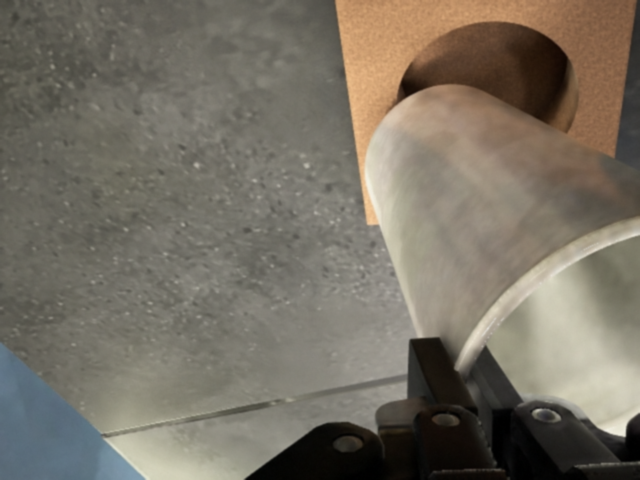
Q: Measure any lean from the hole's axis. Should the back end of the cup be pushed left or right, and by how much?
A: Left, 18°

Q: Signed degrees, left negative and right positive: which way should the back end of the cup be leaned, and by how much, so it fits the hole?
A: -18°

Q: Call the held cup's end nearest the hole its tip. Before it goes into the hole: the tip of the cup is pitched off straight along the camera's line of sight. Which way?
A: Away from the lens

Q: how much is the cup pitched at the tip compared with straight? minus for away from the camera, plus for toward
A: -11°

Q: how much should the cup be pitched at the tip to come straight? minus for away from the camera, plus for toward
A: +11°

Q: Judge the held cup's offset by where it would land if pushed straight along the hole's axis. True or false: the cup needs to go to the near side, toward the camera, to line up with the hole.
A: True

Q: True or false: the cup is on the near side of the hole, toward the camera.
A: False

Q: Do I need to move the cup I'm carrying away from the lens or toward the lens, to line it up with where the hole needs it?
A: I need to move it toward the lens.

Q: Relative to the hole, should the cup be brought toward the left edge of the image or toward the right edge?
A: It should be brought toward the right edge.

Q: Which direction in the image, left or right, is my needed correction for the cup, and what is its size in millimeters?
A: Right, 19 mm

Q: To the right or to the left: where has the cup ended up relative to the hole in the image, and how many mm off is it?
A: To the left, 19 mm
